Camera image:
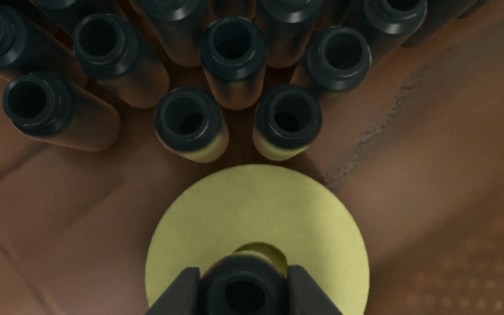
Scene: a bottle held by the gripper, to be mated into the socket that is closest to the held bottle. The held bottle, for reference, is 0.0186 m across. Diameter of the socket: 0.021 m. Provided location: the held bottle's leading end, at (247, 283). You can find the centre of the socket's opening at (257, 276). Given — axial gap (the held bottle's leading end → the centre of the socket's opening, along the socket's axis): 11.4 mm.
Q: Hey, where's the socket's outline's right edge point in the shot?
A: (292, 276)
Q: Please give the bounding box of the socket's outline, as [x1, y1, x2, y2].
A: [222, 241, 291, 311]
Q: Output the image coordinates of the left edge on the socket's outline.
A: (222, 276)
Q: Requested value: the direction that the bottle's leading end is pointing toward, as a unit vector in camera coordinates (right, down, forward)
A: [0.01, 0.16, 0.99]
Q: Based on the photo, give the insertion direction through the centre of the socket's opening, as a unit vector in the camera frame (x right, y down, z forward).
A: [-0.01, 0.05, 1.00]
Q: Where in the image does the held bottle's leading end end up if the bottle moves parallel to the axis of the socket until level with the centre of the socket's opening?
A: (247, 277)
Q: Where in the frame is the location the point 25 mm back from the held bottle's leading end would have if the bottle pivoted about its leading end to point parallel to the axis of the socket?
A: (248, 302)
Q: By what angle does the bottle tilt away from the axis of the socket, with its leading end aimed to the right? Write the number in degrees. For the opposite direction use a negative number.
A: 1.0
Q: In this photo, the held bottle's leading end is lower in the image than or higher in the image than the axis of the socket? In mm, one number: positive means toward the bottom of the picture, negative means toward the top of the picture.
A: 0.1
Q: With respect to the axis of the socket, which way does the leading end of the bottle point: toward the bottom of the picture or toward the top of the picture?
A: Down
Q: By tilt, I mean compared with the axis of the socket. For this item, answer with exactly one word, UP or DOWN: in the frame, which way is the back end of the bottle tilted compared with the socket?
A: UP
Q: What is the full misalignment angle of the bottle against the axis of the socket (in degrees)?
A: 6.3
